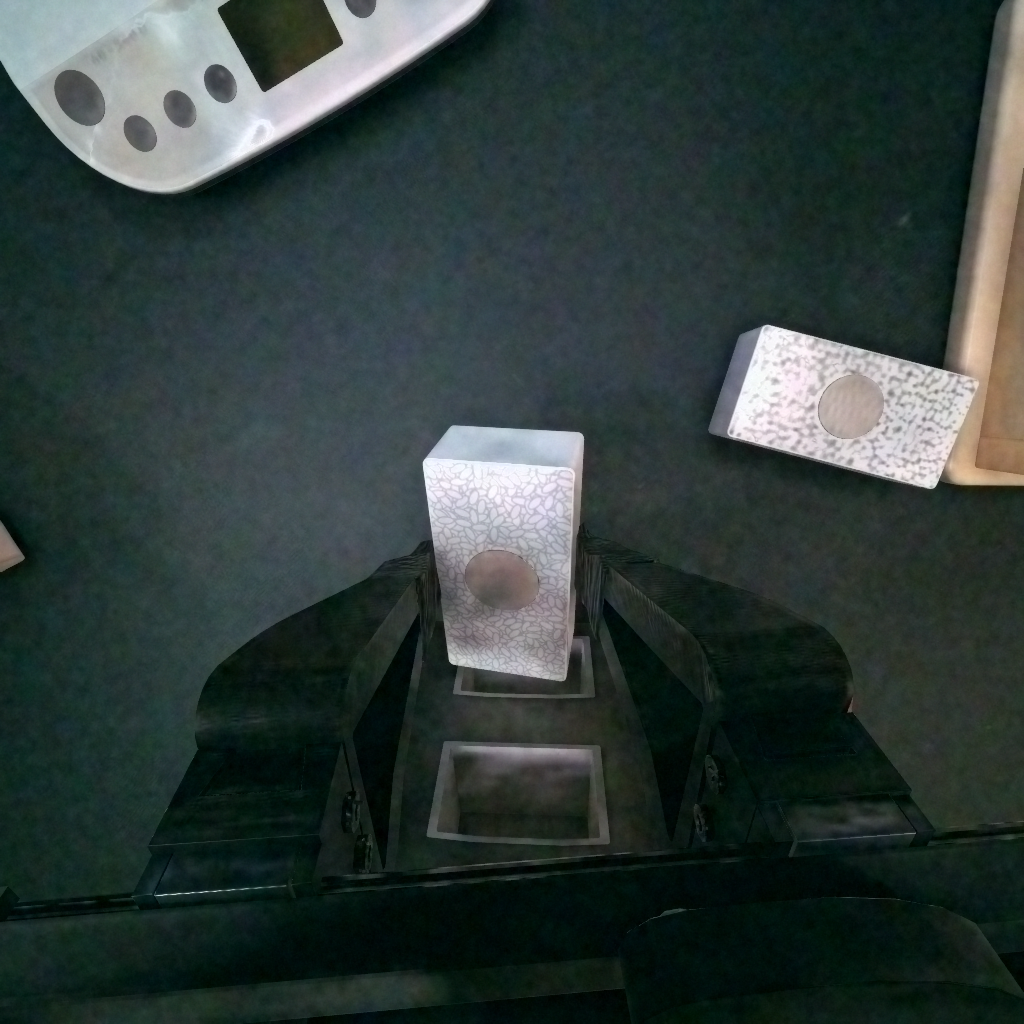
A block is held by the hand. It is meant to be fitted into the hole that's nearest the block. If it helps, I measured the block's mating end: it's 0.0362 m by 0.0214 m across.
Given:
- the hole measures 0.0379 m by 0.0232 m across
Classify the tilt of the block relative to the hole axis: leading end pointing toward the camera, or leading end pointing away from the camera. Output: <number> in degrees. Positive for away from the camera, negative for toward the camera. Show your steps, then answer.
If it were straight, the block would be seen about 45° from end-on
It's seen about 44° from end-on
Its back end leans 45 - 44 = 1° toward the camera, so its leading end points away from the camera
Final answer: 1
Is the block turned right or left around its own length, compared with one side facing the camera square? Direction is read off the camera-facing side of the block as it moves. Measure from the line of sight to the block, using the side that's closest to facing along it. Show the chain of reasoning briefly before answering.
Across its leading end, its midline runs from (459, 640) to (570, 656)
Square to the camera, that would run from (456, 650) to (570, 645)
So it's rolled about 14° left
Final answer: left
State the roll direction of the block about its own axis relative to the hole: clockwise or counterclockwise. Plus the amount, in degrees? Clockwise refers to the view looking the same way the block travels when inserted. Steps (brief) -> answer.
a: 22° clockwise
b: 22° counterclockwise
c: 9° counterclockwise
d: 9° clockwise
Across its leading end, its midline runs from (459, 640) to (570, 656)
Matched to the hole, that would run from (457, 647) to (570, 649)
So it's rolled about 9° clockwise
Final answer: d
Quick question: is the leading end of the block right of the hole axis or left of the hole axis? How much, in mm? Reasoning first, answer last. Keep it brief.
Leading end at (513, 648), hole at (524, 664)
Gap along the axis ≈ 4.5 mm
Pushed straight in, it lands at (513, 658)
Its miss has a component of 10.7 px left
Scale that way ≈ 3.15 px/mm
Offset = 10.7 / 3.15 = 3.4 mm
Final answer: left, 3.4 mm
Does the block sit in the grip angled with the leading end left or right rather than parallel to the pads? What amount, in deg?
right, 1°
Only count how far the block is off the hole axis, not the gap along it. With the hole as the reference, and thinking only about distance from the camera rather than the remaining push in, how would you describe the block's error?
Further from the camera than the target
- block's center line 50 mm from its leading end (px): (507, 514)
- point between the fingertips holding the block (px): (505, 546)
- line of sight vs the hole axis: 43°
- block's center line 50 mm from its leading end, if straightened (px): (508, 512)
